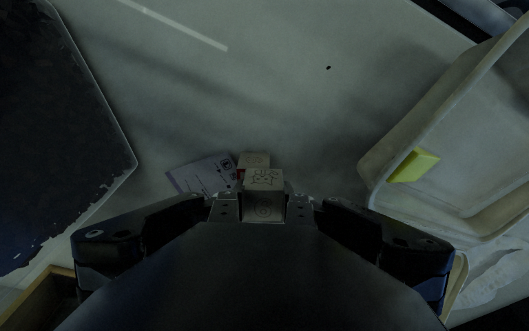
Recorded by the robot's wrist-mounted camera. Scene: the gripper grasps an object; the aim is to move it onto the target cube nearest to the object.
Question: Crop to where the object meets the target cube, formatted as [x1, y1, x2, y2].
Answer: [210, 120, 320, 230]
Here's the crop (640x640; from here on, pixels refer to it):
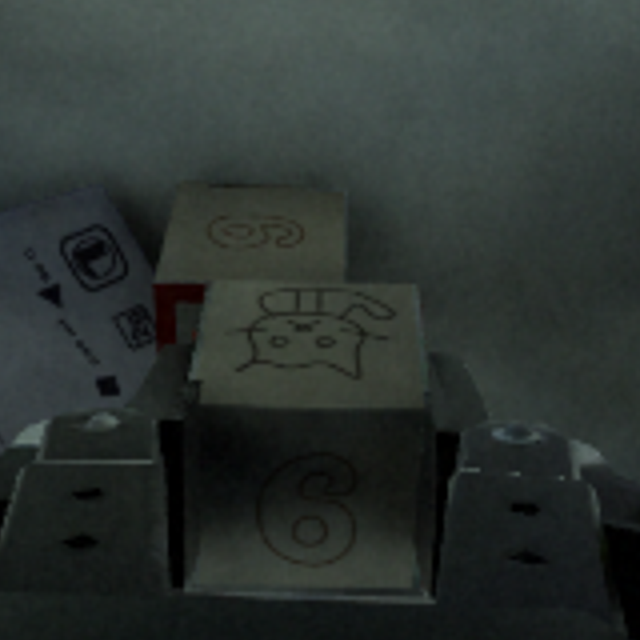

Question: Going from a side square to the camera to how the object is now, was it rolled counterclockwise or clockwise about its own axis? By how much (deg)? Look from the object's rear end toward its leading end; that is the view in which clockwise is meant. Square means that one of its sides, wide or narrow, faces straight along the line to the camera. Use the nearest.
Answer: counterclockwise, 1°

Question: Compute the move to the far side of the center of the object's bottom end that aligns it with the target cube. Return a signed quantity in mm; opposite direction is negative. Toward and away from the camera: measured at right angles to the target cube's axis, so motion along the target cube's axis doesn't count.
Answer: 7.5

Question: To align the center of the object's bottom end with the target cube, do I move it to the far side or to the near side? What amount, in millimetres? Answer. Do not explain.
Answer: far side, 7.5 mm

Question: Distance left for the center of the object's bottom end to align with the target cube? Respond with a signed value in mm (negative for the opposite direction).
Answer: 9.5

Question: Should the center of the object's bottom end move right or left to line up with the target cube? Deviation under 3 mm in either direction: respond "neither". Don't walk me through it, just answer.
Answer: left

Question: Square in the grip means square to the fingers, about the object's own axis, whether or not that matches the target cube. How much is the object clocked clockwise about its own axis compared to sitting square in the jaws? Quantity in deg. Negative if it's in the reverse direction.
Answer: -1

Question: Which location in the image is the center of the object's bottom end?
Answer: (311, 367)

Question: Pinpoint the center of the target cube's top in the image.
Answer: (249, 365)

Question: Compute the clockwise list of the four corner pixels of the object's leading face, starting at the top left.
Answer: (206, 278), (418, 282), (408, 449), (214, 445)

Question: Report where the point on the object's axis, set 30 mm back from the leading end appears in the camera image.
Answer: (306, 502)

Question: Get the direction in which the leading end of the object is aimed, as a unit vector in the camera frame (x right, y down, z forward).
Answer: [0.02, -0.49, 0.87]

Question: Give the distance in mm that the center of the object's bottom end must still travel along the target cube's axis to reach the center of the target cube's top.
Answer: 8.9 mm

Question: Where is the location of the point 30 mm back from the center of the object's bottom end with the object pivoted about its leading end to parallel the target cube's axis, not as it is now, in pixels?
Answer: (305, 514)

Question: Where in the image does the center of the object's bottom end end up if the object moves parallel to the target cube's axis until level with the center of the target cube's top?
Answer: (313, 331)
